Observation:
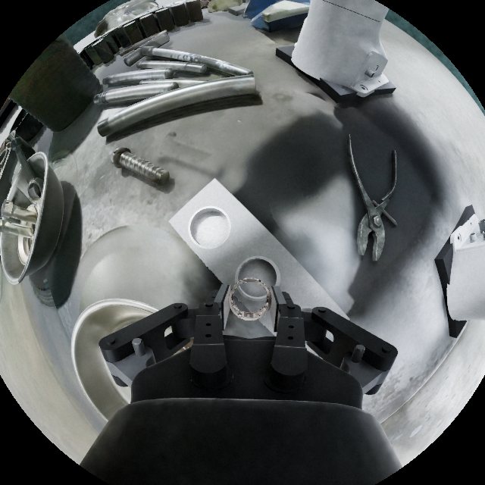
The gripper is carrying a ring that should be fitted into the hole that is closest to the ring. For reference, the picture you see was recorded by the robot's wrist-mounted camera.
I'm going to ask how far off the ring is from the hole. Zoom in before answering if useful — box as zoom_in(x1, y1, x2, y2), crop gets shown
zoom_in(190, 240, 300, 350)
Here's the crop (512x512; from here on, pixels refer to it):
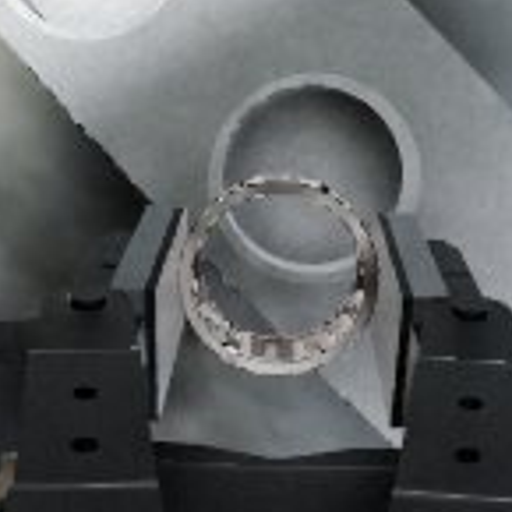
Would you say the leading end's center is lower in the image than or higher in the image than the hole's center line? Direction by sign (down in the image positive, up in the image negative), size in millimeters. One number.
15
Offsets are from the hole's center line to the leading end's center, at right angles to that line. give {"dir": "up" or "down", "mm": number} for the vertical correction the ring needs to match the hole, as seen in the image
{"dir": "up", "mm": 15}
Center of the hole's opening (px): [315, 179]
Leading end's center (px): [278, 262]
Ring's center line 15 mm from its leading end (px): [278, 277]
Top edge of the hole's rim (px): [315, 83]
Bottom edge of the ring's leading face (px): [278, 349]
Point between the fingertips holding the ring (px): [279, 275]
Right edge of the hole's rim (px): [410, 177]
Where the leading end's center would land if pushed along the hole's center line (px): [278, 252]
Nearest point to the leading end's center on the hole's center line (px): [318, 184]
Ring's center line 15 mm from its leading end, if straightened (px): [279, 277]
